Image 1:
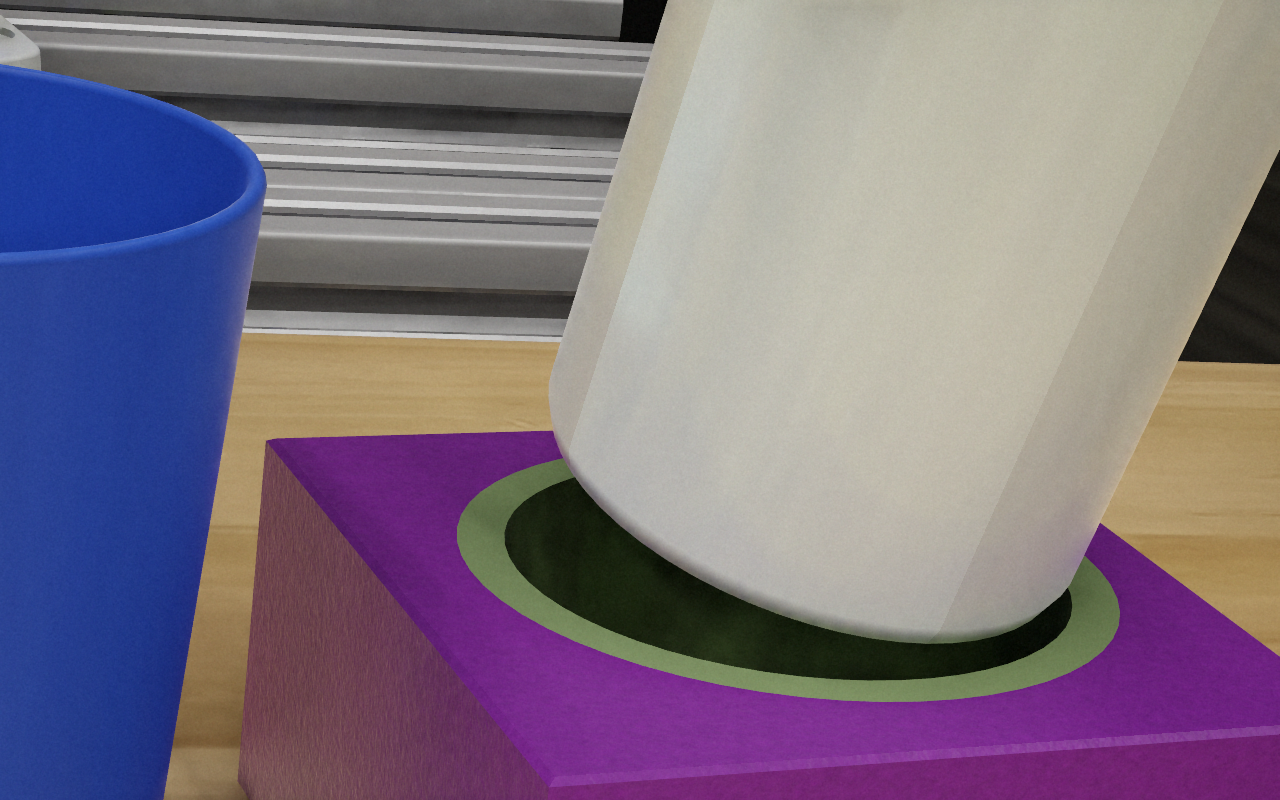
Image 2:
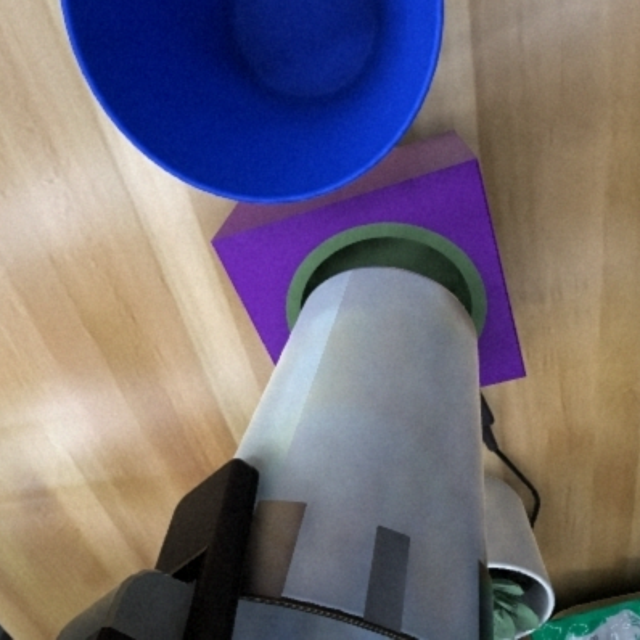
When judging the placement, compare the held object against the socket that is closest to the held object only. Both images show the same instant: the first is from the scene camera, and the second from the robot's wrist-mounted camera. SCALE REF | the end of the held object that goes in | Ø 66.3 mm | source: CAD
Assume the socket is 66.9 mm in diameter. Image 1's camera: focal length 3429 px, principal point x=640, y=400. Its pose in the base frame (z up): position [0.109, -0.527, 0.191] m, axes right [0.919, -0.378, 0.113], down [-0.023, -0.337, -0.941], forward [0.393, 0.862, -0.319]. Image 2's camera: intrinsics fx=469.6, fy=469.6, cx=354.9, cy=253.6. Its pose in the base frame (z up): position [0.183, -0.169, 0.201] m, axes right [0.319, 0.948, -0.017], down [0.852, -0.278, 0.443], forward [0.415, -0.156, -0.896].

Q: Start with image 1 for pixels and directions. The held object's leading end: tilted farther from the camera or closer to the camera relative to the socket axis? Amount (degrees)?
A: 9° farther
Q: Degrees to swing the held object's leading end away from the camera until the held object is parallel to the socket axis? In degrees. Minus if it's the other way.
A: -9
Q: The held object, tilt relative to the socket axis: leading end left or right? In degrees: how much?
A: 12° left
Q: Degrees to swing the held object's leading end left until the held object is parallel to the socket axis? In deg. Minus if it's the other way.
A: -12
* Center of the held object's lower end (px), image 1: x=804, y=490
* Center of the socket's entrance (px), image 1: x=788, y=563
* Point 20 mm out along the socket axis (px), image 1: x=810, y=403
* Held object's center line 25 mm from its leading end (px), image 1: x=876, y=309
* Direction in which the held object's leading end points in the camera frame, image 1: [-0.30, 0.84, 0.46]
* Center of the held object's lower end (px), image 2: x=387, y=330
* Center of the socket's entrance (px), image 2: x=385, y=315
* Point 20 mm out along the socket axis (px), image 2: x=388, y=346
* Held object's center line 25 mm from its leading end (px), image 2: x=377, y=384
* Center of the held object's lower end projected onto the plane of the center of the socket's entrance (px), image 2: x=386, y=316
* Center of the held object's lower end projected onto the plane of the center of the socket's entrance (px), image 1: x=794, y=562
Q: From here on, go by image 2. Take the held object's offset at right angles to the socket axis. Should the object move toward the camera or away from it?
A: toward
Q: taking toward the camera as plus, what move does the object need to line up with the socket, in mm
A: +0.9 mm
